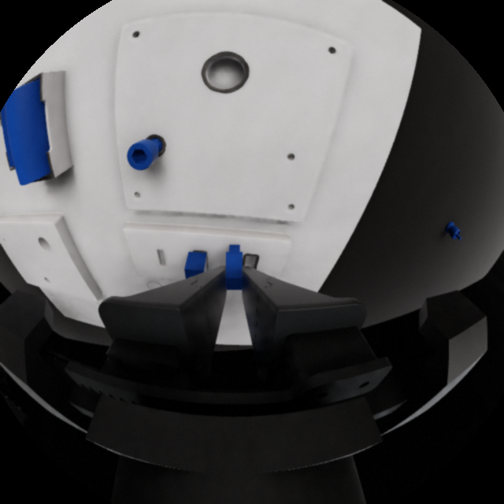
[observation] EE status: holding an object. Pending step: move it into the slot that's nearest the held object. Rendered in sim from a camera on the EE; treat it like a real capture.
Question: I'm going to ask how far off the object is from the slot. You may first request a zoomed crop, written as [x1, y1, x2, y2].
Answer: [170, 200, 280, 310]
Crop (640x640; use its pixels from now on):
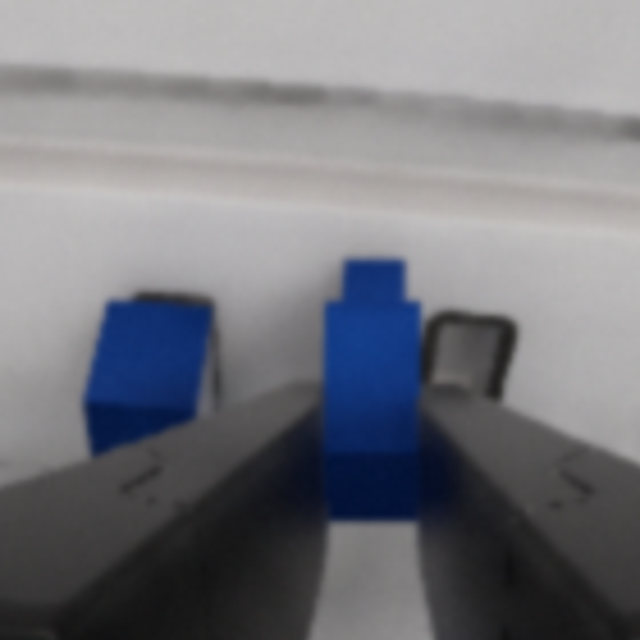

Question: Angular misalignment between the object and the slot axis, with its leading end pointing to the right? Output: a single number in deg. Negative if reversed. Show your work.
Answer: Leading end at [375, 324]
20 mm back along its center line: [373, 443]
If it were straight, that would be at [374, 459]
The difference has a component of 0.3 px to the left
At about 9.74 px/mm, that's 0.3 / 9.74 = 0.0 mm
Its tail end leans asin(0.0 / 20) = 0° that way
Final answer: 0

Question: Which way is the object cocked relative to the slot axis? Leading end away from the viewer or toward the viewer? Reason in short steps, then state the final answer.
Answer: Leading end at [375, 324]
20 mm back along its center line: [373, 443]
If it were straight, that would be at [374, 459]
The difference has a component of 14.9 px toward the viewer
At about 6.21 px/mm, that's 14.9 / 6.21 = 2.4 mm
Its tail end leans asin(2.4 / 20) = 7° that way, so its leading end points away from the viewer
Final answer: Away

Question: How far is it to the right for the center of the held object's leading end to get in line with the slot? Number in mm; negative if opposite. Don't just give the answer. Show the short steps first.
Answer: Leading end at [375, 324], slot at [461, 380]
Gap along the axis ≈ 2.6 mm
Pushed straight in, it lands at [375, 309]
Its miss has a component of 83.4 px to the left
Scale that way ≈ 8.29 px/mm
Offset = 83.4 / 8.29 = 10.1 mm
Final answer: 10.1

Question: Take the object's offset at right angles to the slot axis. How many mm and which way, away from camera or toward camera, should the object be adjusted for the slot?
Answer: 12.6 mm away from the camera.

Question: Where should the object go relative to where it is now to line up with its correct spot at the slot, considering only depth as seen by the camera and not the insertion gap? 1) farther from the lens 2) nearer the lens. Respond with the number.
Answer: 1

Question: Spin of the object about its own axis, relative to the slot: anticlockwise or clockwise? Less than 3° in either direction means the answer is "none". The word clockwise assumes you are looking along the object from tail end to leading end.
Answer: Anticlockwise

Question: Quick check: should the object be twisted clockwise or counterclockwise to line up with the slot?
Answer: clockwise
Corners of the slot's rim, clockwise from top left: [441, 322], [504, 327], [478, 432], [422, 429]
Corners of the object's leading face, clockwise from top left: [344, 258], [405, 258], [404, 385], [348, 385]
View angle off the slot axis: 47°
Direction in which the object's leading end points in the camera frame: [-0.05, -0.59, 0.81]
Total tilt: 7°
